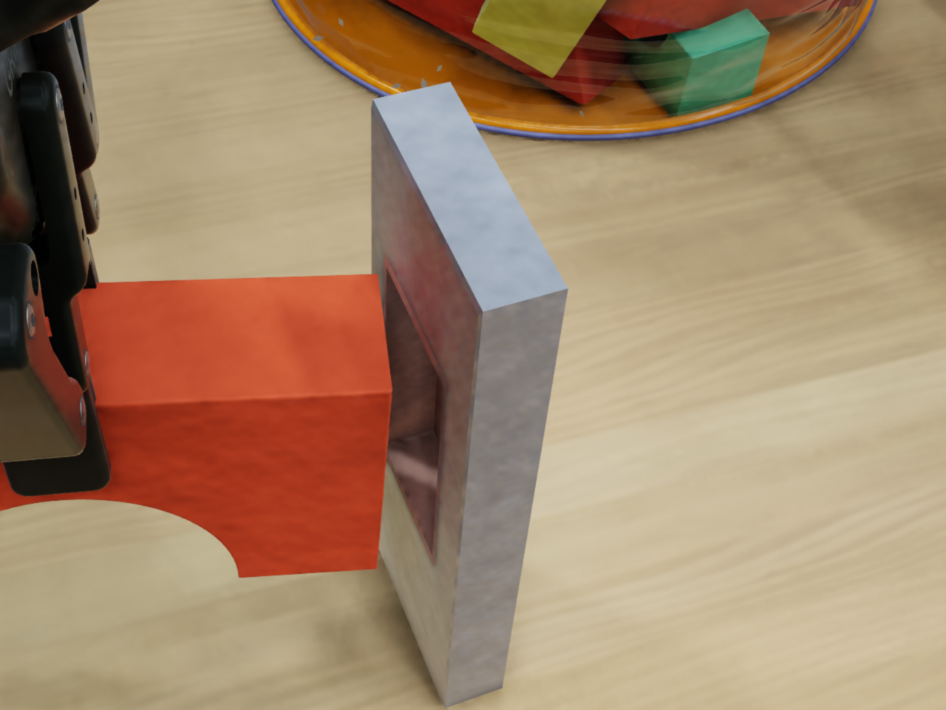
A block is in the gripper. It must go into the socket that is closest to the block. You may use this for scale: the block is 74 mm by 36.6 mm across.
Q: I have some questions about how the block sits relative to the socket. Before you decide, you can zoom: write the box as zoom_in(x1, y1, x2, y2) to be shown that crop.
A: zoom_in(20, 160, 570, 710)
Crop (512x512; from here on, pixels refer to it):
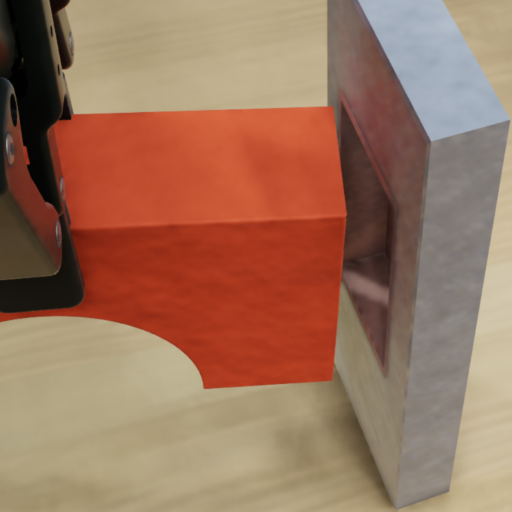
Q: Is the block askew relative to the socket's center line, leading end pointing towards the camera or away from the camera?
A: Towards
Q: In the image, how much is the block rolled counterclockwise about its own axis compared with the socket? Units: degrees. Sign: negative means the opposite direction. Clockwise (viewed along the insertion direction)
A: 2
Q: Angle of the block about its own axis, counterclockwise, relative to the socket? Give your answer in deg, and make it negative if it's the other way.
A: 2
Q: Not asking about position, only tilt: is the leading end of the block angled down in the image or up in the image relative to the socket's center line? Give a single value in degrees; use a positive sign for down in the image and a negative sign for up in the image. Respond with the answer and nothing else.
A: 13
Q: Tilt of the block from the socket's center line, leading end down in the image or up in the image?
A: Down
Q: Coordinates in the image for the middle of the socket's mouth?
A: x=363, y=241
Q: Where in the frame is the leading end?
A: x=333, y=249
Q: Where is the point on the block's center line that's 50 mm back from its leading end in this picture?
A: x=142, y=259
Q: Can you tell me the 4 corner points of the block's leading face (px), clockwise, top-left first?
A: x=333, y=104, x=347, y=216, x=332, y=381, x=321, y=276
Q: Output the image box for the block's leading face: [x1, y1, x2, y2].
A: [321, 104, 347, 381]
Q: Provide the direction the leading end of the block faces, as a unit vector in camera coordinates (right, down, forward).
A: [0.99, -0.04, 0.16]
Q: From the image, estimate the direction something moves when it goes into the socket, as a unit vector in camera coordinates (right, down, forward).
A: [0.93, -0.26, 0.27]
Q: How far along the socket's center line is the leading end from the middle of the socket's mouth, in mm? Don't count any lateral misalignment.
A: 9 mm
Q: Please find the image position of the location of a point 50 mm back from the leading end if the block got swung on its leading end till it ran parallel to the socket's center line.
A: x=149, y=303
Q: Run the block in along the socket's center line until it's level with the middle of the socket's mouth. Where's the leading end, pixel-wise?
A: x=363, y=240
